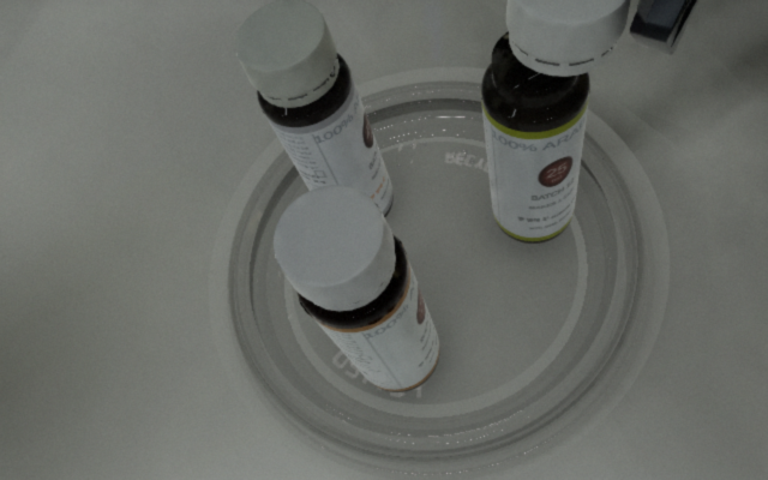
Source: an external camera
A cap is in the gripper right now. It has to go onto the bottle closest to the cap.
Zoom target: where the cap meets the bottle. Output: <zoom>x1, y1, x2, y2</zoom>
<zoom>400, 0, 640, 240</zoom>
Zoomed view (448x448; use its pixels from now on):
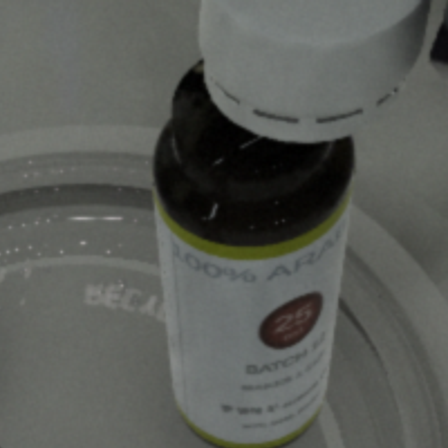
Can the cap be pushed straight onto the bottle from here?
No. Tilt the cap's top 3 degrees left and 2 degrees to the near side, pivoting on its bottom. Shift the cap 5 mm left and 3 mm to the far side. Then slide it straight on.
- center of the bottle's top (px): (252, 102)
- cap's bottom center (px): (304, 68)
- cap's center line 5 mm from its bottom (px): (309, 31)
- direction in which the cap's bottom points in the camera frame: [0.14, 0.47, 0.87]
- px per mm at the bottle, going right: 9.0
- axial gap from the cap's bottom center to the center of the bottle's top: 9 mm
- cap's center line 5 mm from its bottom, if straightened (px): (306, 33)
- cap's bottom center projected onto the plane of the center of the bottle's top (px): (300, 125)
